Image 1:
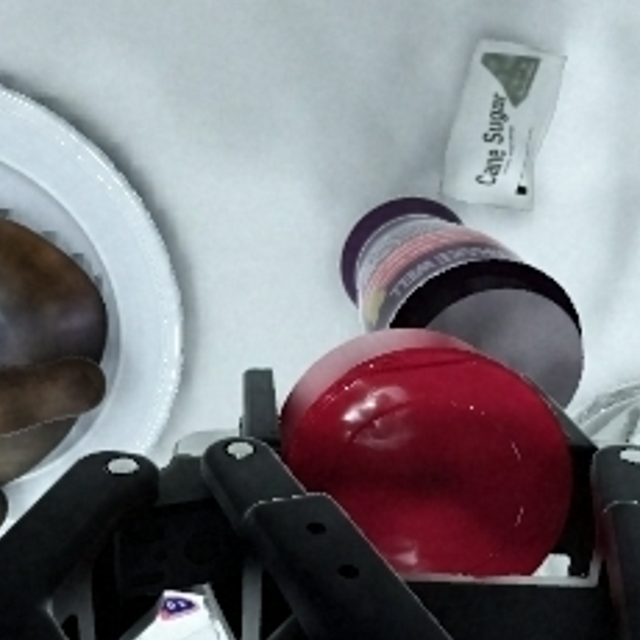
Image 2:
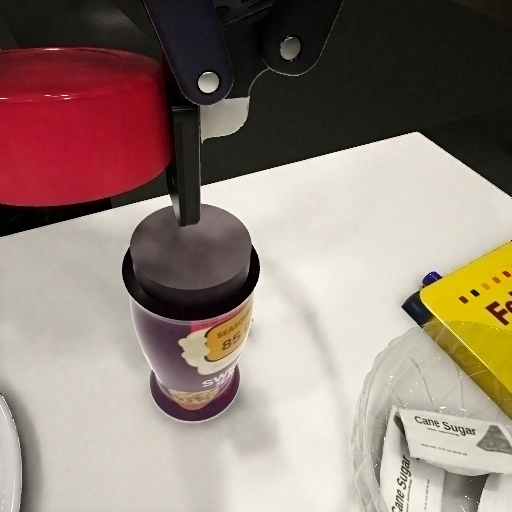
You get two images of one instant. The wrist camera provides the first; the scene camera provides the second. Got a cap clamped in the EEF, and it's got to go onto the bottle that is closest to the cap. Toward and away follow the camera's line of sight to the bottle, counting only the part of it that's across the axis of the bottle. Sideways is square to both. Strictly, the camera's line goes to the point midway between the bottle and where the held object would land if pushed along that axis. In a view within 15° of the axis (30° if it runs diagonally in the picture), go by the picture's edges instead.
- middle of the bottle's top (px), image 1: x=494, y=372
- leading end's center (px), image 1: x=398, y=453
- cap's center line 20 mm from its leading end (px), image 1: x=424, y=489
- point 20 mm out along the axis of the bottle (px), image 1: x=523, y=408
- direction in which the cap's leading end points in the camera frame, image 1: [0.03, -0.20, 0.98]
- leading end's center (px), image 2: x=72, y=158
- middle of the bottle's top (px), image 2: x=192, y=241
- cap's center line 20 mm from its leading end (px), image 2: x=51, y=73
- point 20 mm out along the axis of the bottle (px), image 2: x=190, y=197
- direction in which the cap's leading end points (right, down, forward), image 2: [-0.04, 0.80, 0.60]
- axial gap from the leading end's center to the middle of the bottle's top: 38.9 mm
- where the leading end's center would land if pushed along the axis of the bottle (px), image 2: x=101, y=260
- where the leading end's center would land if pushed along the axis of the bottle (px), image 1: x=367, y=375
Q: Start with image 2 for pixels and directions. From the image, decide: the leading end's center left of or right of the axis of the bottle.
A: left
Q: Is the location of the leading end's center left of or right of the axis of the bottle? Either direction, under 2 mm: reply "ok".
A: left
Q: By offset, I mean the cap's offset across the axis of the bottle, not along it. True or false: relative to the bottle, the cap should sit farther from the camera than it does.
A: True
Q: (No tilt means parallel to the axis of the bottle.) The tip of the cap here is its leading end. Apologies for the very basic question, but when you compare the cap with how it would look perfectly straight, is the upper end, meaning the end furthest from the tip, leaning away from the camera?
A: Yes
